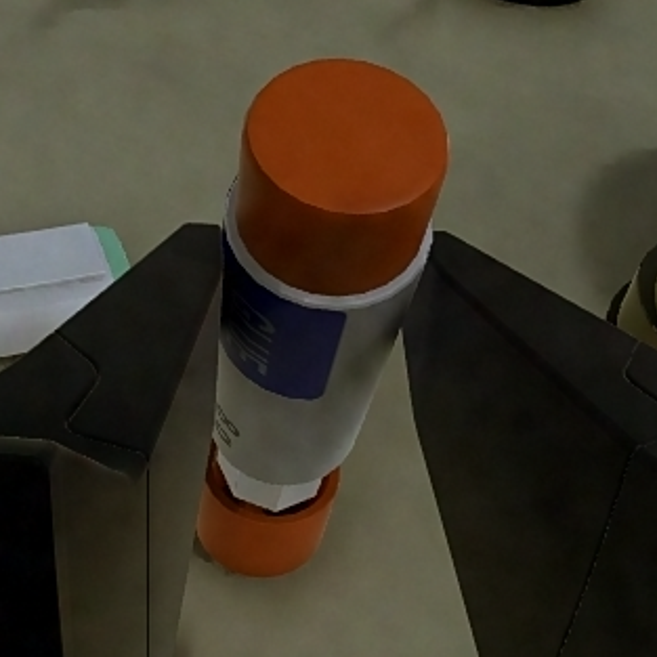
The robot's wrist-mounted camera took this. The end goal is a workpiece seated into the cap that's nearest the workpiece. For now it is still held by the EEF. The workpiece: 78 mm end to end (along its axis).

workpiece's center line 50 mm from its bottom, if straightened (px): (323, 216)
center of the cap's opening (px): (271, 467)
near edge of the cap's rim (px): (261, 515)

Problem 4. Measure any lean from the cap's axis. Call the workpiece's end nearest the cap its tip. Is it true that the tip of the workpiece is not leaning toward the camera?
Yes

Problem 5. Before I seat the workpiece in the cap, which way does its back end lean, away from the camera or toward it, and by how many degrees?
Toward the camera, by 13 degrees.
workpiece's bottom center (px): (273, 459)
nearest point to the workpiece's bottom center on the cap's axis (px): (275, 449)
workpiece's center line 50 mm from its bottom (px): (312, 294)
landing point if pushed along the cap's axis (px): (269, 477)

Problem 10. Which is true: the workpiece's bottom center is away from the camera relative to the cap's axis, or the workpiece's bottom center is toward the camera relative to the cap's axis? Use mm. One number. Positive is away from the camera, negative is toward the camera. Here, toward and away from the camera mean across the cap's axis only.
-2.0

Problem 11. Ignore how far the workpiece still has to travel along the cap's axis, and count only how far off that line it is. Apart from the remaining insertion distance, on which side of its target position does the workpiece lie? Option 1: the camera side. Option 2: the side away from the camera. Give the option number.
1
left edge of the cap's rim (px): (213, 455)
